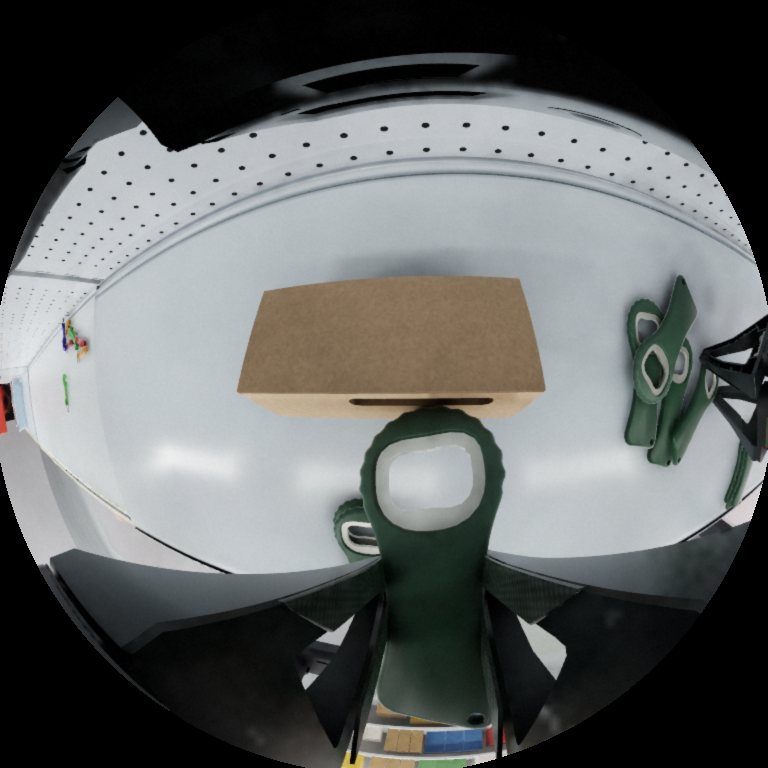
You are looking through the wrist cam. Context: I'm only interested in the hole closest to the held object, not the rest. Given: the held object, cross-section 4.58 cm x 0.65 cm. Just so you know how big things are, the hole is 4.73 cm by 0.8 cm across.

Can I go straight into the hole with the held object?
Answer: No. Swing the held object's back end 6° to the left and 12° away from the viewer, pivoting on its leading end. Turn it 16° clockwise, as seen from its back end. Move the held object 0.46 cm toward the viewer. Then guide it straight in.
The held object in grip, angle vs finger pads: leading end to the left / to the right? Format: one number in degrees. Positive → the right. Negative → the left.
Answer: -2
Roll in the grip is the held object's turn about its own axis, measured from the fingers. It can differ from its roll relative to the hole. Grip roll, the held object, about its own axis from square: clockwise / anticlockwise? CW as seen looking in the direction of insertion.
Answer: anticlockwise
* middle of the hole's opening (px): (421, 402)
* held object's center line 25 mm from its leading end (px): (429, 481)
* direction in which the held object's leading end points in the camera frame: [-0.03, -0.84, 0.55]
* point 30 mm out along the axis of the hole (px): (420, 497)
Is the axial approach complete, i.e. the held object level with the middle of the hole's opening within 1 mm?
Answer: yes
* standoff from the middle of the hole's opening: 0.06 cm
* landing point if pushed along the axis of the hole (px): (422, 406)
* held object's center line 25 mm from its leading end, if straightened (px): (421, 483)
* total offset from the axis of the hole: 0.46 cm
